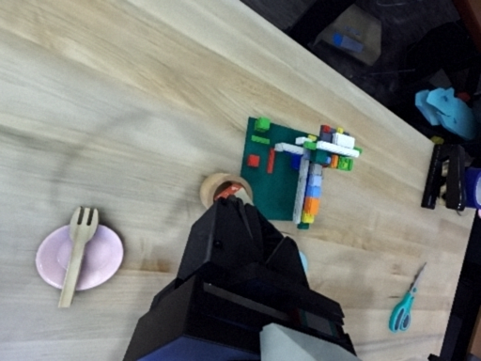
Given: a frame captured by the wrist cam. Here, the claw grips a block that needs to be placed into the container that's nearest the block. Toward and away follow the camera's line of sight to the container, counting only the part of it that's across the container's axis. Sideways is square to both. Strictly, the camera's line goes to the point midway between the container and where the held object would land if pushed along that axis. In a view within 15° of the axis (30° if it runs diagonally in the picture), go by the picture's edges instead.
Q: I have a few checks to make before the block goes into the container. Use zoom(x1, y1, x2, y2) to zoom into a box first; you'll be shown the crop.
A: zoom(170, 150, 270, 250)
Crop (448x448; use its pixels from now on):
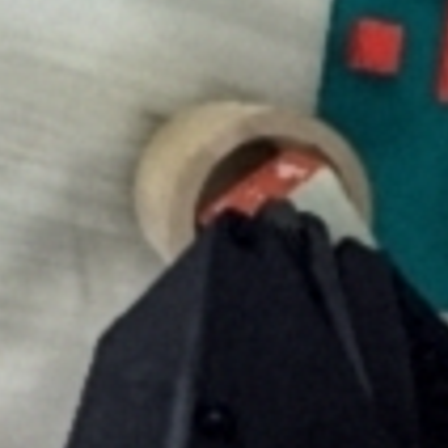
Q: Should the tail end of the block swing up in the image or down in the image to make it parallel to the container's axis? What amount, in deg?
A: 0 deg
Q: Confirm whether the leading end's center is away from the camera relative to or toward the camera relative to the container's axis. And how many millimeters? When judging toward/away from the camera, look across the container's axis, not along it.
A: 0.4 mm toward
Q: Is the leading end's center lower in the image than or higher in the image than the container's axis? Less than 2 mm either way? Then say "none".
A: lower
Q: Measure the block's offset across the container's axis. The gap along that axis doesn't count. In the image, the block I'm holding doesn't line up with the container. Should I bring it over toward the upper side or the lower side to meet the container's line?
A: upper
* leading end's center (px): (271,227)
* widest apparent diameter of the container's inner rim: 165 px
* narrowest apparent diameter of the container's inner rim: 152 px
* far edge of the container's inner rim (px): (340,254)
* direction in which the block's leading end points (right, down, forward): [-0.37, -0.08, 0.93]
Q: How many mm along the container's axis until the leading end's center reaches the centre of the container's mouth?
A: Can't tell exactly at this size: about 0 to 7 mm. A closer look would settle it.
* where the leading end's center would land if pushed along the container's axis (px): (269,226)
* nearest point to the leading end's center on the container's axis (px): (278,219)
